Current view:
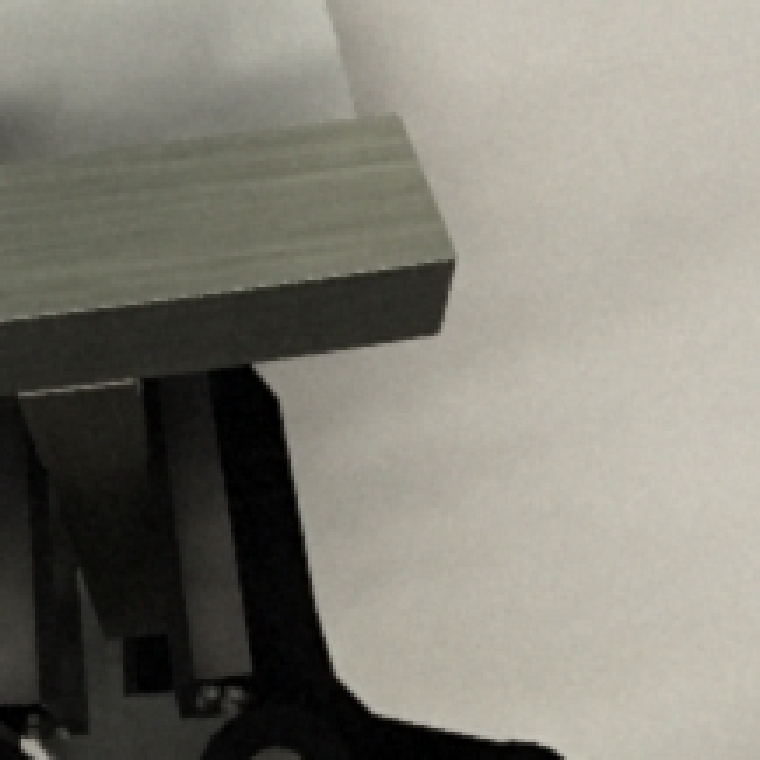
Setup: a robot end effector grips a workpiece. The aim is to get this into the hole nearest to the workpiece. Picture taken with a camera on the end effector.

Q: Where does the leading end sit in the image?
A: (137, 580)
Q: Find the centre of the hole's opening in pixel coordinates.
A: (156, 639)
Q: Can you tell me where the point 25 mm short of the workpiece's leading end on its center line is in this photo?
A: (116, 496)
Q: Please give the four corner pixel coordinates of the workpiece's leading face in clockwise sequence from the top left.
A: (96, 530), (166, 521), (179, 633), (105, 641)
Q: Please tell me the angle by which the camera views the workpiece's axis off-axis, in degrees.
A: 23
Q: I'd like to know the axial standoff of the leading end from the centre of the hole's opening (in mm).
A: 22
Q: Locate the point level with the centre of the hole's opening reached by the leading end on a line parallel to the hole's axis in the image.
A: (155, 643)
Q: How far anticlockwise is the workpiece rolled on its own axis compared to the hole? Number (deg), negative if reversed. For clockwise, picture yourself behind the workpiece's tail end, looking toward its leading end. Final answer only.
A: 2
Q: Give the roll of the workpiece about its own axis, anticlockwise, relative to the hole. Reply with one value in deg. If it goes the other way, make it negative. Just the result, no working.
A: 2
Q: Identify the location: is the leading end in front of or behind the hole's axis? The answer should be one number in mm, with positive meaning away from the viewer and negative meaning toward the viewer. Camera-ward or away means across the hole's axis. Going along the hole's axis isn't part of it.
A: -1
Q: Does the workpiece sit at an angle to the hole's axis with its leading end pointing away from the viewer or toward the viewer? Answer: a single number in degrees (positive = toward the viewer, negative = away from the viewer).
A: -4
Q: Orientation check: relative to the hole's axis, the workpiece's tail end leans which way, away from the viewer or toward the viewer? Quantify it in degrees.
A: 4° toward
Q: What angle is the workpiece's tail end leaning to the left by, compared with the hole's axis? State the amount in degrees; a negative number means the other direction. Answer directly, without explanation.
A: -1
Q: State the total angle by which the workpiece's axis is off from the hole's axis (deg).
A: 4
